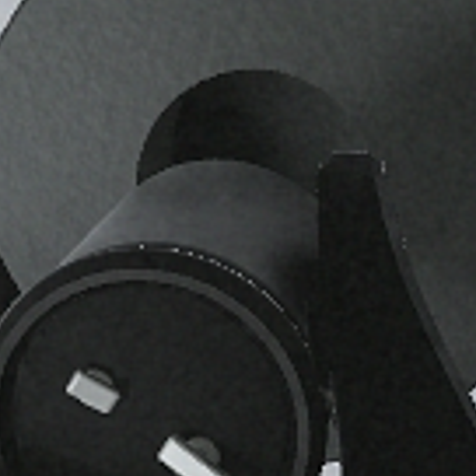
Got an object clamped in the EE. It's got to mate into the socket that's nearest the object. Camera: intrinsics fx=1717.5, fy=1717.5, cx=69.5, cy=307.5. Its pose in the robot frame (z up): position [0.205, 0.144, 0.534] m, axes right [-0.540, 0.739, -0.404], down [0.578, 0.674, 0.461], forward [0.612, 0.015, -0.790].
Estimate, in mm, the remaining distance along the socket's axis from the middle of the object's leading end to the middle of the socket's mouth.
Can't tell exactly when looking along the axis: roughly 13 to 34 mm. A side view would settle it.
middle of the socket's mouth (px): [253, 188]
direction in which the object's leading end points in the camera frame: [0.23, -0.26, 0.94]
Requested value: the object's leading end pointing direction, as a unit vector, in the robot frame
[0.30, 0.00, -0.95]
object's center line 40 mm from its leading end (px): [153, 412]
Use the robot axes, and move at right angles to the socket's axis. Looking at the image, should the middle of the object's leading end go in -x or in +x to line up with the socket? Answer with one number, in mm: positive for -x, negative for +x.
3
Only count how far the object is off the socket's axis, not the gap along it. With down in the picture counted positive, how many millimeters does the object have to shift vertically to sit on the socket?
-5 mm
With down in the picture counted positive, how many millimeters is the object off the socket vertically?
5 mm
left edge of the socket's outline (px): [135, 183]
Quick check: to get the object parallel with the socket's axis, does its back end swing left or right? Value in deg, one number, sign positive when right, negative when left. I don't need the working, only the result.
0.4
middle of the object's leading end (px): [222, 288]
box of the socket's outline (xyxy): [136, 68, 375, 304]
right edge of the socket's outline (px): [375, 194]
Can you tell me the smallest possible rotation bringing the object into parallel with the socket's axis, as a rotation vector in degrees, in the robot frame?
[0, 0, 0]
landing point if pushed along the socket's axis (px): [256, 226]
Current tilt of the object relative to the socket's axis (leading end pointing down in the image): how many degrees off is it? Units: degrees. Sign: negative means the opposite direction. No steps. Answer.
-0.1
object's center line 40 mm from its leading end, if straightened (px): [156, 411]
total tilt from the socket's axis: 0.4°
